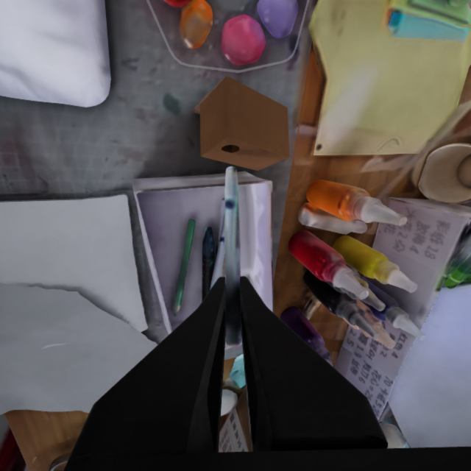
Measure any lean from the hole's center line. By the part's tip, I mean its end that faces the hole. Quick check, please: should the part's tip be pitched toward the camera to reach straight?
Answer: Yes
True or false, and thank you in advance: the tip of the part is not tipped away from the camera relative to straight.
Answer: False
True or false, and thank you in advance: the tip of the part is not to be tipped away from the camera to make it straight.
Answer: True
